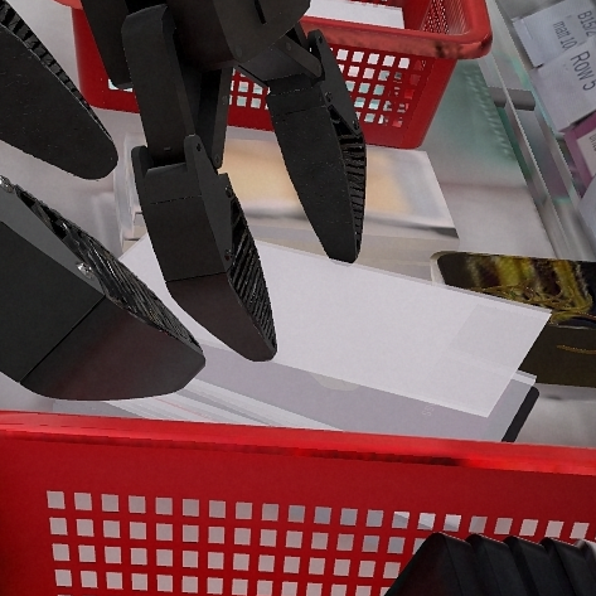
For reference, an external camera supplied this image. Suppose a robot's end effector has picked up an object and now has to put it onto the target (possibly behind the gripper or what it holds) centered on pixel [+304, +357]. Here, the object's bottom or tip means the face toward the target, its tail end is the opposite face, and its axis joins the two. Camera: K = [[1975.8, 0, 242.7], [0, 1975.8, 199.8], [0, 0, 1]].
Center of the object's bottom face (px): [311, 311]
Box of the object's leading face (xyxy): [67, 222, 551, 417]
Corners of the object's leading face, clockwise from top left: [67, 309], [163, 222], [551, 314], [487, 417]
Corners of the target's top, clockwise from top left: [62, 339], [155, 248], [538, 376], [477, 484]
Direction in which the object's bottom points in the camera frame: [-0.04, 0.90, 0.44]
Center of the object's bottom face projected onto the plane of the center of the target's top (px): [303, 356]
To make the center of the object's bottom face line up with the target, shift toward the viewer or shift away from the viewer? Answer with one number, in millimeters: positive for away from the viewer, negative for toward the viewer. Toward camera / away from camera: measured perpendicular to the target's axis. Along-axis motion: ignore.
-1
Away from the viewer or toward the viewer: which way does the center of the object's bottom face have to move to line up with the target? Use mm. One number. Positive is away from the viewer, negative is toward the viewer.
-1
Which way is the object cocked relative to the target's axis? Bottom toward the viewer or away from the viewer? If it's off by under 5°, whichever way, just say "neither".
neither
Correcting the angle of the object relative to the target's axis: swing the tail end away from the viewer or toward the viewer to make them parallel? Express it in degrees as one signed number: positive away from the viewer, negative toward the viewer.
-1
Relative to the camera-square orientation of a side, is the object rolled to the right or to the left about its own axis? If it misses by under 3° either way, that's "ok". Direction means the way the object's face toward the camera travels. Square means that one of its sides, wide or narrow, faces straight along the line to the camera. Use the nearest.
Left
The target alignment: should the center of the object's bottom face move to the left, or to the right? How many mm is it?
0 mm
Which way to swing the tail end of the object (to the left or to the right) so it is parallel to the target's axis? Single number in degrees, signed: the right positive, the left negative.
6
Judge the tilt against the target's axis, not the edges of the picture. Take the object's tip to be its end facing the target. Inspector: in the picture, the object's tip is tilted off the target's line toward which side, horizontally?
Right
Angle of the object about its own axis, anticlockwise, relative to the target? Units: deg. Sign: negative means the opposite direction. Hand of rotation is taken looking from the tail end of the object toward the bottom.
-1
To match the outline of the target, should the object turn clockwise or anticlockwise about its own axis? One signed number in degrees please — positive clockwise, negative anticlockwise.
-1
